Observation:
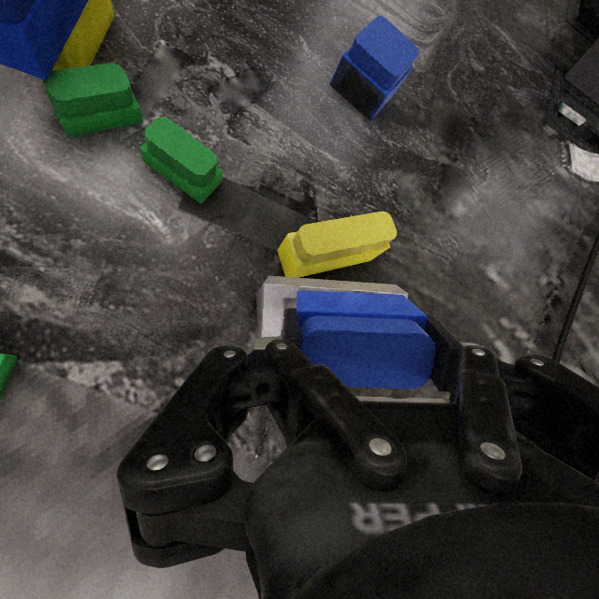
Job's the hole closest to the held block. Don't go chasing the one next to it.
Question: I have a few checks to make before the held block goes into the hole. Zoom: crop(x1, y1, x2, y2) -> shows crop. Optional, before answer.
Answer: crop(160, 160, 430, 430)
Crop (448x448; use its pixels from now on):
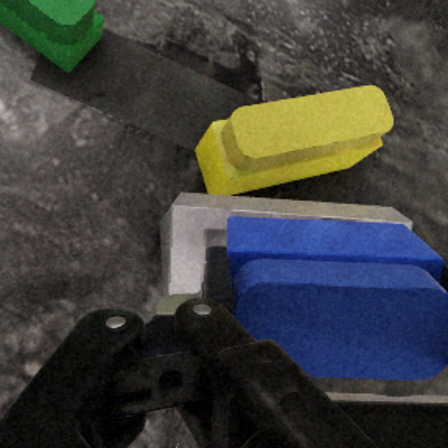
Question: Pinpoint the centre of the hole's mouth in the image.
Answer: (282, 274)
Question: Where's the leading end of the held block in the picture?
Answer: (312, 261)
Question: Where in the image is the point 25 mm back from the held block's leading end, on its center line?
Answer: (324, 288)
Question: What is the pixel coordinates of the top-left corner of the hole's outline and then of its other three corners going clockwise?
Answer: (203, 228), (369, 239), (359, 319), (199, 308)
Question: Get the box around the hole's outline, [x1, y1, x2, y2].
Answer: [199, 228, 369, 319]
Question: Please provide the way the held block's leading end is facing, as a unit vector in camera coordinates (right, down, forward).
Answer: [-0.01, -0.28, 0.96]
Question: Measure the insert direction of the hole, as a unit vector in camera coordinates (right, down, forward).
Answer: [0.03, -0.23, 0.97]
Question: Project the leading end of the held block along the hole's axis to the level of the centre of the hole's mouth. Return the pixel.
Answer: (306, 247)
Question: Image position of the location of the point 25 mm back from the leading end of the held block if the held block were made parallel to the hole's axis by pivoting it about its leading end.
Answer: (322, 283)
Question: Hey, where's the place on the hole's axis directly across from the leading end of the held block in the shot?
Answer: (286, 291)
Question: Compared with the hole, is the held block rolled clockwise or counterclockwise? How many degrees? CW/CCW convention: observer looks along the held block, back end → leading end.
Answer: 1° counterclockwise
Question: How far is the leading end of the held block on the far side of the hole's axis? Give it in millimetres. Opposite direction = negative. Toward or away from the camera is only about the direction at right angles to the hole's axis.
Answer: -7.8
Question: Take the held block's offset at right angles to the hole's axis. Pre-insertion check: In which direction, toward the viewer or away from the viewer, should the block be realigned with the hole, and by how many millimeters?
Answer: Away from the viewer, 7.8 mm
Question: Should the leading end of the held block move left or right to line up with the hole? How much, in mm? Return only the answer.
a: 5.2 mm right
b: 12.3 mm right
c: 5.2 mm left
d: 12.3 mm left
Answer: d
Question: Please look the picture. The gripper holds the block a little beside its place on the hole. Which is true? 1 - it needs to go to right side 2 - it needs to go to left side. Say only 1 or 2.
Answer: 2
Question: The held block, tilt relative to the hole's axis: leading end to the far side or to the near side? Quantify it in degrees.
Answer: 4° to the near side
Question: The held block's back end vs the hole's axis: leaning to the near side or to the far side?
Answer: Far side
